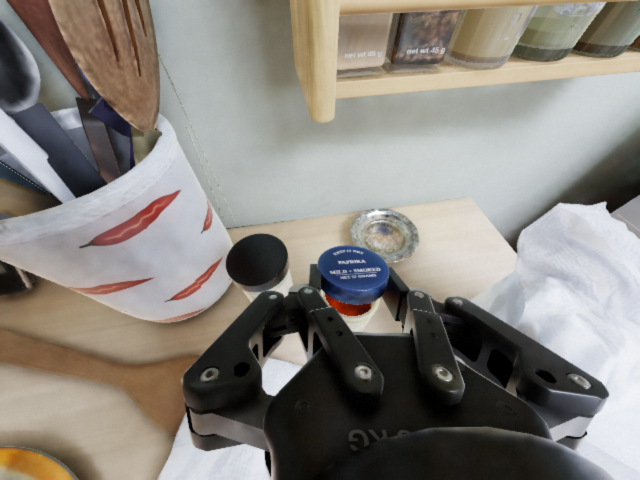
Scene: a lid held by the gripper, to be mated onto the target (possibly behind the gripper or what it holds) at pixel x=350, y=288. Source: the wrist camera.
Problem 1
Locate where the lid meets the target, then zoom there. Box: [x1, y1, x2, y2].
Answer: [280, 230, 400, 350]
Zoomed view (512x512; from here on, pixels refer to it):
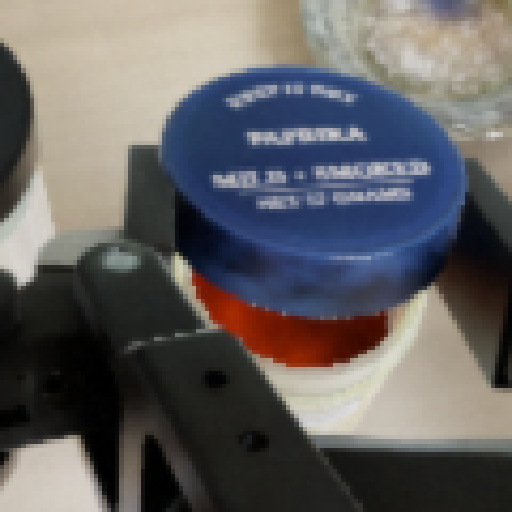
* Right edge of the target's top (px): (429, 289)
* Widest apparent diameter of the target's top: 258 px
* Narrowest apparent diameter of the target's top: 231 px
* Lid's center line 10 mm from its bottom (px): (309, 159)

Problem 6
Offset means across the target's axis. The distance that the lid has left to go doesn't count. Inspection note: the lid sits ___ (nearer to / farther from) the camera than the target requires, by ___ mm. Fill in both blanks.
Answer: Farther from, 2.8 mm

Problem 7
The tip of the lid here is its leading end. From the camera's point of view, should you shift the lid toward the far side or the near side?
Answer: The near side

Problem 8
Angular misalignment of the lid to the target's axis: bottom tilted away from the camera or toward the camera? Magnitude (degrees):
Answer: 22 deg toward

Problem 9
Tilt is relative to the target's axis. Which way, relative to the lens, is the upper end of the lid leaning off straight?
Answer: Away from the lens
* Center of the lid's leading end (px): (302, 204)
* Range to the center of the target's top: 17.6 cm
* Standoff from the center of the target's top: 11.6 mm
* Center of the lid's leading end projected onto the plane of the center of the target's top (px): (295, 232)
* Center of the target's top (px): (301, 249)
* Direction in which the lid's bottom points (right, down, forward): [-0.05, 0.85, 0.53]
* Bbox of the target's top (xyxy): [175, 140, 429, 378]
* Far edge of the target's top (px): (330, 143)
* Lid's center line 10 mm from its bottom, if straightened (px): (309, 177)
